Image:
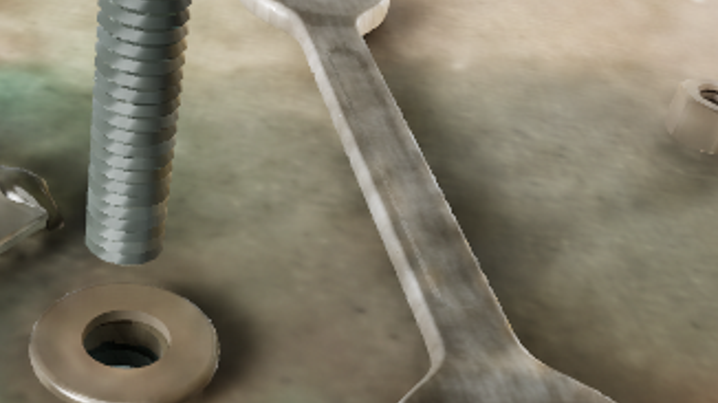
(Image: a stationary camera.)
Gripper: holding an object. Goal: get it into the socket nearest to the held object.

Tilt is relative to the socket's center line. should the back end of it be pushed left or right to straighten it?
left
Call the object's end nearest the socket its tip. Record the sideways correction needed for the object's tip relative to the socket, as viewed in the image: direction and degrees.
Right, 3°
